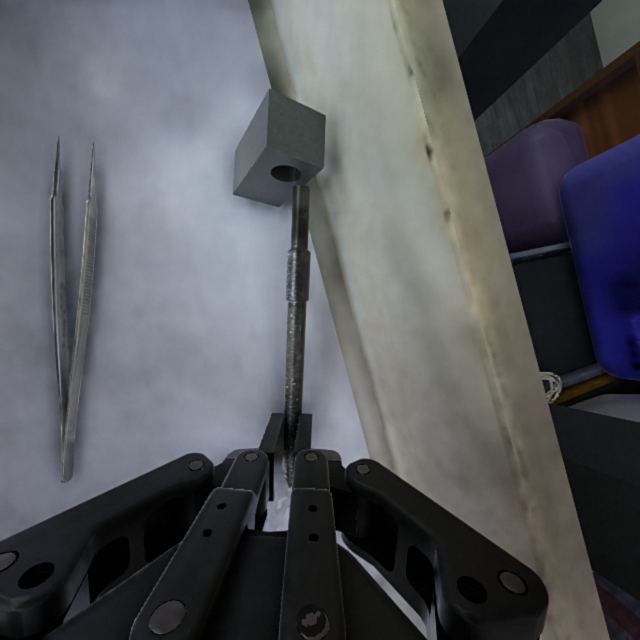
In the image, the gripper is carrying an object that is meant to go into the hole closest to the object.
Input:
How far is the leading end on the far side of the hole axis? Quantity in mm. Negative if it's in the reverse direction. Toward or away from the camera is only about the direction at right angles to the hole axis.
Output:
5.9
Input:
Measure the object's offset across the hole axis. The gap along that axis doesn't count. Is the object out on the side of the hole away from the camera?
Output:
Yes
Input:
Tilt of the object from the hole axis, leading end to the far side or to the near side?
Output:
near side
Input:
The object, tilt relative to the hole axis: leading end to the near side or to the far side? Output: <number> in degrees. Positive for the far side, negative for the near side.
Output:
-8
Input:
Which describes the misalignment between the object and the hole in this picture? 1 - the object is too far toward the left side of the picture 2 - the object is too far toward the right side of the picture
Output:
2
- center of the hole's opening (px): (286, 173)
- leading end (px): (301, 187)
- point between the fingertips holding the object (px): (292, 431)
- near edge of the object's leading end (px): (302, 184)
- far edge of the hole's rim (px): (286, 181)
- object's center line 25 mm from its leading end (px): (299, 241)
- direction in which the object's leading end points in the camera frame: [0.05, -1.00, -0.08]
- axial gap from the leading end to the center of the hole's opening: 2.9 mm
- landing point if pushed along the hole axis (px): (301, 182)
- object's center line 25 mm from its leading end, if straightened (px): (299, 239)
